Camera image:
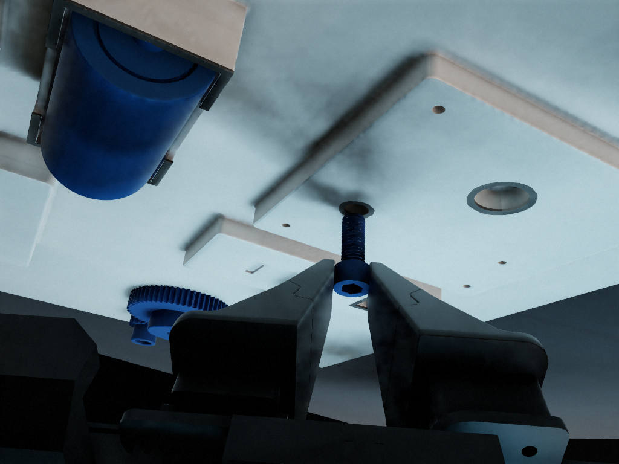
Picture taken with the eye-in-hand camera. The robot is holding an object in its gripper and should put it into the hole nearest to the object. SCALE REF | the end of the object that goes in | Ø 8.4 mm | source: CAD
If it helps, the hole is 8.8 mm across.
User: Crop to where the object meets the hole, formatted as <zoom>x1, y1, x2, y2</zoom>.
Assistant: <zoom>240, 160, 390, 310</zoom>
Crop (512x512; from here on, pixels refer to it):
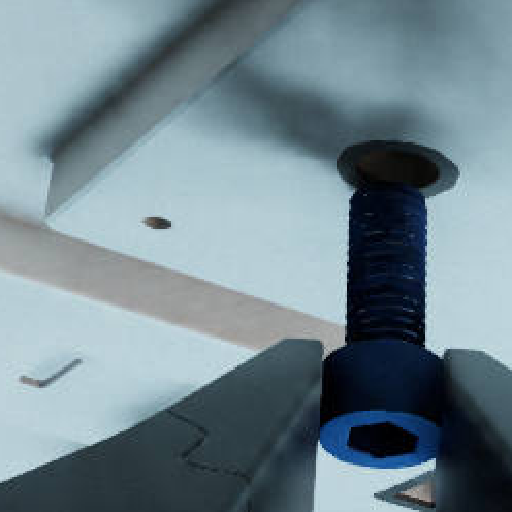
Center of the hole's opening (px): (397, 170)
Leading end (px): (388, 202)
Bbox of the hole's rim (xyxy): [355, 150, 439, 190]
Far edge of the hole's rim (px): (395, 190)
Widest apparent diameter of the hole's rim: 85 px
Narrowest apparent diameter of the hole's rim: 39 px
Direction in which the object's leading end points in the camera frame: [0.06, -0.84, 0.53]
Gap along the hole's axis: 1.8 mm
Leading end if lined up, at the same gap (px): (395, 186)
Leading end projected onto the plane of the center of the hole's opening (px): (390, 187)

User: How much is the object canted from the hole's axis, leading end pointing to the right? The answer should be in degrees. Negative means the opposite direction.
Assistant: -3

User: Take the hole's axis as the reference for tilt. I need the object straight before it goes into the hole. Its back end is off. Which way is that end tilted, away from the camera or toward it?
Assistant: Toward the camera.

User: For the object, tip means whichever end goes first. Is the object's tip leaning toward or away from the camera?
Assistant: It's leaning away from the camera.

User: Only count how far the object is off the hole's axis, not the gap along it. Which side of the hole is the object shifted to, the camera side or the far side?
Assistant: The far side, 3.9 mm.

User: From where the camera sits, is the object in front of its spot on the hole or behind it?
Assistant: behind
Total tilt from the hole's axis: 7°
